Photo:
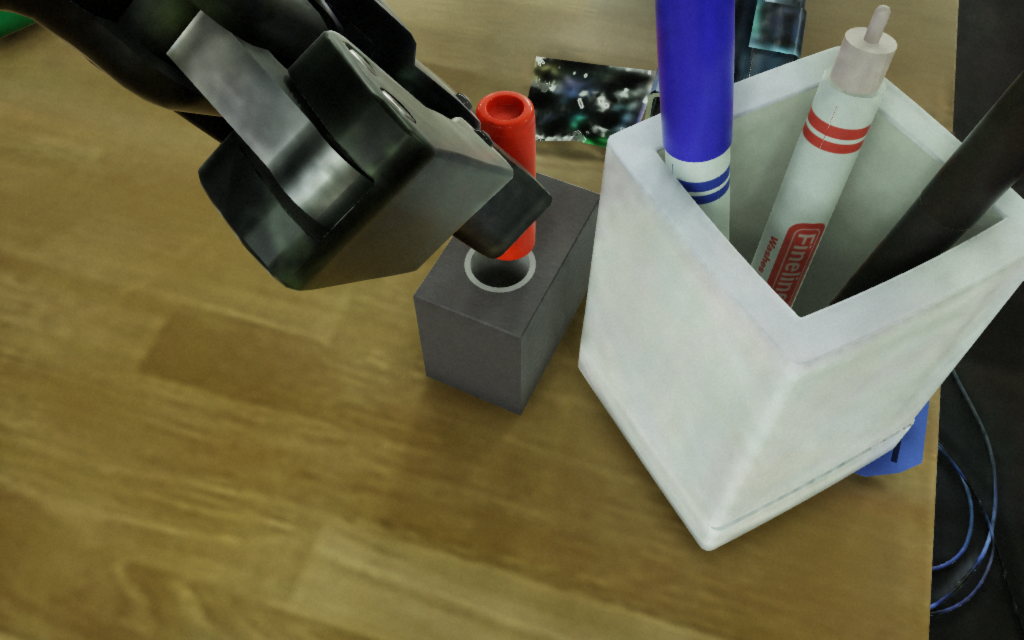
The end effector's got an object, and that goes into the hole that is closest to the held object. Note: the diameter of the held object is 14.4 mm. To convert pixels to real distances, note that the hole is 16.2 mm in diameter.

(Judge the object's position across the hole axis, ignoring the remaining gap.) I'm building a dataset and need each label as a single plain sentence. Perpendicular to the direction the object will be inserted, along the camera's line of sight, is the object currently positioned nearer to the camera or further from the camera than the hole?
It is positioned further from the camera.

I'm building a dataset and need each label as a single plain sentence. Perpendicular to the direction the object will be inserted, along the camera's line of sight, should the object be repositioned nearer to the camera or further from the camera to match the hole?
It should be repositioned nearer to the camera.

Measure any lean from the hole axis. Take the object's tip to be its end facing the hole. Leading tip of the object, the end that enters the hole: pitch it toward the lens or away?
Away

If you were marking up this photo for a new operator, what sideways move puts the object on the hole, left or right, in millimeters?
Left, 2.3 mm
